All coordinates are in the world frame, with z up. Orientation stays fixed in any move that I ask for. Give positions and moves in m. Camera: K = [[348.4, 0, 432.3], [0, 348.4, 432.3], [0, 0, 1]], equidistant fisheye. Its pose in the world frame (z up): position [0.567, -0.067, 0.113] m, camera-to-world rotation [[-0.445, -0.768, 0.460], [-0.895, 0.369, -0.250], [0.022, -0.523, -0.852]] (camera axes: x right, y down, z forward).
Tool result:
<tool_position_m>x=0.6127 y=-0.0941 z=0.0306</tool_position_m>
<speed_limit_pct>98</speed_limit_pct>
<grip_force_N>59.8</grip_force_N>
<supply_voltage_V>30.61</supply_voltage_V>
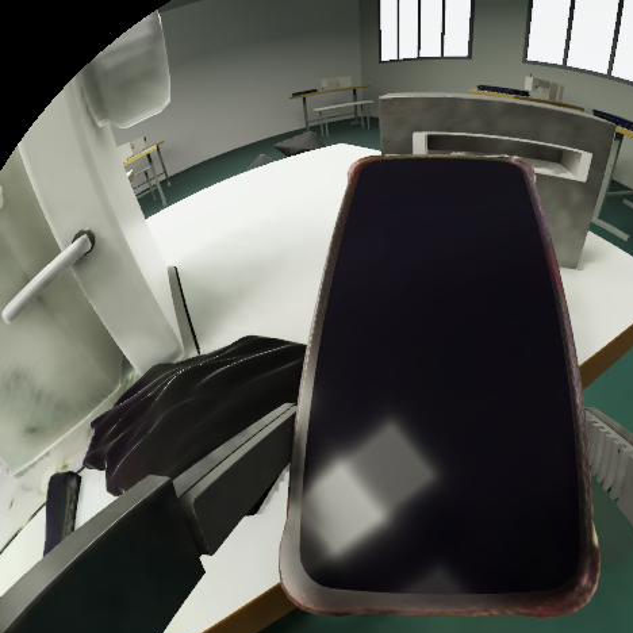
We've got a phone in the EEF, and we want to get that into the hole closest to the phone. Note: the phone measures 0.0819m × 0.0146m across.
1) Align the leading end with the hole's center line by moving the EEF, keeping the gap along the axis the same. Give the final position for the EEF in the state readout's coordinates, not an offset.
x=0.5972 y=-0.1230 z=0.0340
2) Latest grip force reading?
59.8 N
